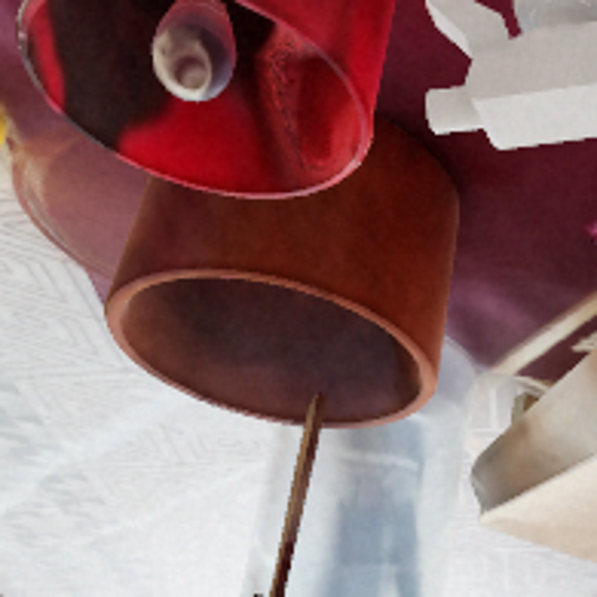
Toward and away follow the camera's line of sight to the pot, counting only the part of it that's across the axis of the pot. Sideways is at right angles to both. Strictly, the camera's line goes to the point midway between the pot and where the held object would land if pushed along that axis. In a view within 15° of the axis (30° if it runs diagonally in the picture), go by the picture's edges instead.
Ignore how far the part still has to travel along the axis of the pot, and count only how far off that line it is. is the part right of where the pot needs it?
yes

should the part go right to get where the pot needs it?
no

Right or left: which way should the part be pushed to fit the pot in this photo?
It should be pushed to the left.

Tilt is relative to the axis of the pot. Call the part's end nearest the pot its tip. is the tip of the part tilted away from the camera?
yes

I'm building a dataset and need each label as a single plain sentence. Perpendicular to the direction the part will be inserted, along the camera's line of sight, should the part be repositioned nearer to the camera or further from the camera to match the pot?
It should be repositioned nearer to the camera.
